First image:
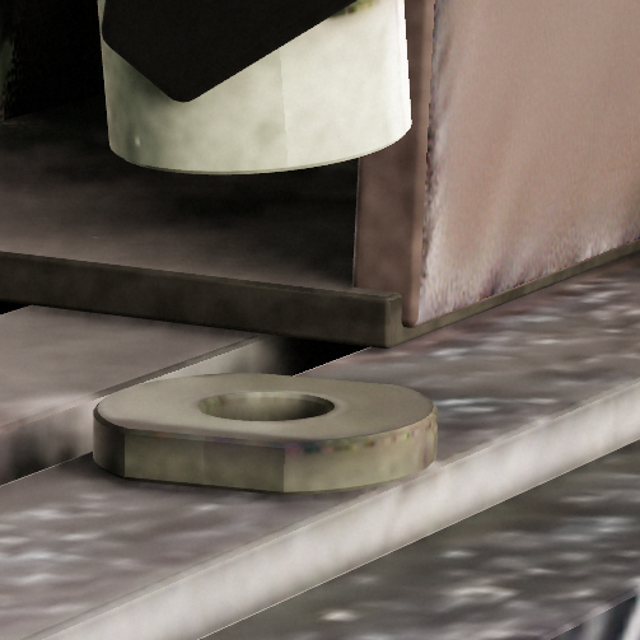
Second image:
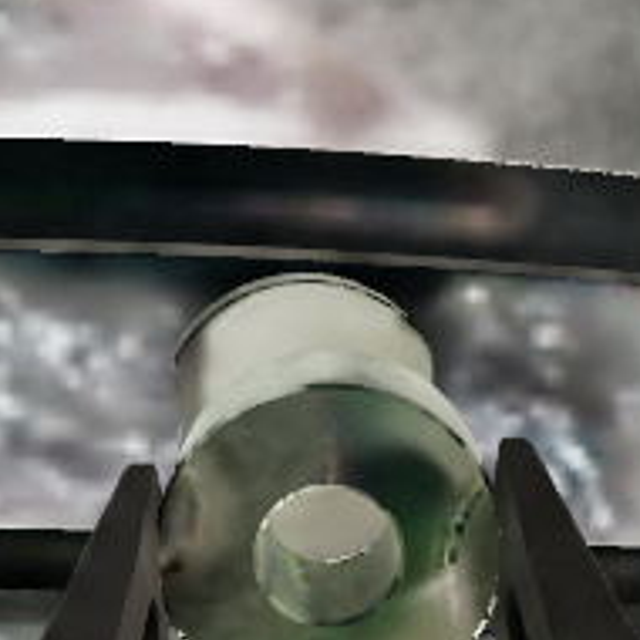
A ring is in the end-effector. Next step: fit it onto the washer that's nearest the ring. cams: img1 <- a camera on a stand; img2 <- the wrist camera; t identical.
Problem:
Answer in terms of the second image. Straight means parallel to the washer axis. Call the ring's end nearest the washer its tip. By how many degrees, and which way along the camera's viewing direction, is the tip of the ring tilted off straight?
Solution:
3° away from the camera
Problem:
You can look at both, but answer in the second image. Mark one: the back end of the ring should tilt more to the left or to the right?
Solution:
right
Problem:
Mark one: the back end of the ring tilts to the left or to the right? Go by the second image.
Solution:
left
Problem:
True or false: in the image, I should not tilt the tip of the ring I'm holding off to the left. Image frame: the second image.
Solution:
False
